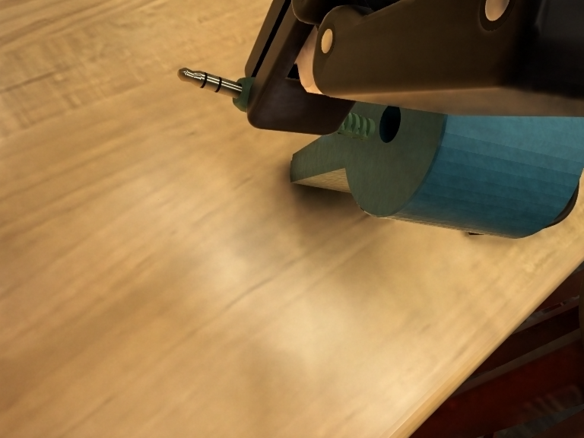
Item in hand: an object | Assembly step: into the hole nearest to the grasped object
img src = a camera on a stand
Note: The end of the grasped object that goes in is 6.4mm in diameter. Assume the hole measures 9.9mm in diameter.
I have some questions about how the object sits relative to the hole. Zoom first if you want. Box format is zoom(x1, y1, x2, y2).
zoom(320, 80, 430, 190)
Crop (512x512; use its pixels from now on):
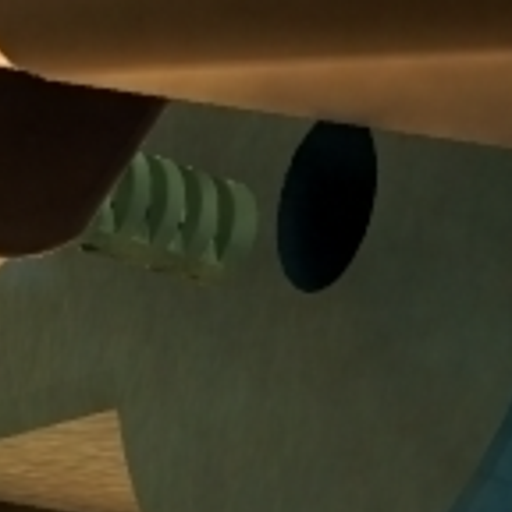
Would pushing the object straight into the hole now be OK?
Not yet. Tilt the object's rear end 4° toward the bottom of the picture and 6° to the far side, pivoting on its leading end. Move the object 3 mm toward the top of the picture. Then slide it straight in.
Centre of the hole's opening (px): (325, 201)
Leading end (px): (225, 235)
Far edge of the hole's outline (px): (281, 192)
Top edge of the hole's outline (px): (347, 108)
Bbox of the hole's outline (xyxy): [276, 109, 377, 292]
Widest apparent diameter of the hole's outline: 187 px
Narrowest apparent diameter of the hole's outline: 92 px
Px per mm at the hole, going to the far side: 9.4
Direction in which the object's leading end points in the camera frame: [0.85, 0.19, 0.50]
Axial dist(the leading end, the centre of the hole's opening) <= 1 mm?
No
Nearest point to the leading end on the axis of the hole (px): (243, 182)
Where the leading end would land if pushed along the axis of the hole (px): (308, 252)
